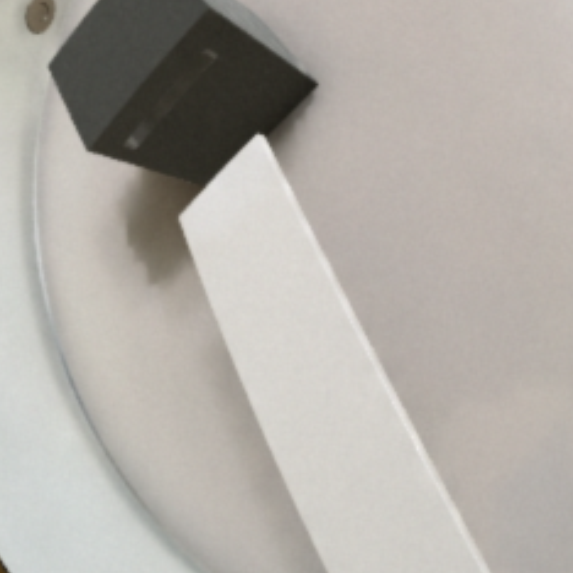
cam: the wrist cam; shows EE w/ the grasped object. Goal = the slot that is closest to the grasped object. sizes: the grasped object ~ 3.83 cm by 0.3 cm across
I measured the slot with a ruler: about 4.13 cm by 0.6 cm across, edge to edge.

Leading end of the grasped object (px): (218, 176)
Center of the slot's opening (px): (168, 100)
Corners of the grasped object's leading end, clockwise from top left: (256, 132), (263, 135), (184, 216), (177, 214)
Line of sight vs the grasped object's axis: 51°
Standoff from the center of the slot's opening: 39.4 mm
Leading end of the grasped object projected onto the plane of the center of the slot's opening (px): (166, 95)
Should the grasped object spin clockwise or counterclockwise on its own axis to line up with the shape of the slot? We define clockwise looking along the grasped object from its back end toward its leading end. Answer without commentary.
Clockwise
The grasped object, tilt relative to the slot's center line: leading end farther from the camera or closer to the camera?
Farther
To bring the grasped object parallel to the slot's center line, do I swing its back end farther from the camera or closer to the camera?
Farther
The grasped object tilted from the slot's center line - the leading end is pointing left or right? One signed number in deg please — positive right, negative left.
+8
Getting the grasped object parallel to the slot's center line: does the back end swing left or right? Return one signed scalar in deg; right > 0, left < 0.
+8
